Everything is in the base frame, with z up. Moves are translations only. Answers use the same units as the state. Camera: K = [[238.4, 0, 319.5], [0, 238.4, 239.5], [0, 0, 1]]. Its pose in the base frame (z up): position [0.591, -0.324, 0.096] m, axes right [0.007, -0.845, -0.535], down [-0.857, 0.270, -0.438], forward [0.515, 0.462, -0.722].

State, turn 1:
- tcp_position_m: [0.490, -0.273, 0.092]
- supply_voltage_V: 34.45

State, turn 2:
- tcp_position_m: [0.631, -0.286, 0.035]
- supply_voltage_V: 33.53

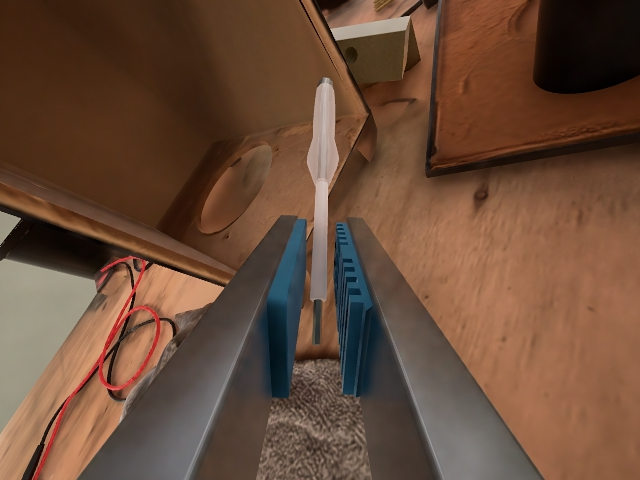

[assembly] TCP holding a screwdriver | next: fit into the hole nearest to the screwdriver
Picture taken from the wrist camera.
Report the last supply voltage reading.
33.53 V

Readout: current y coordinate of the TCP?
-0.286 m
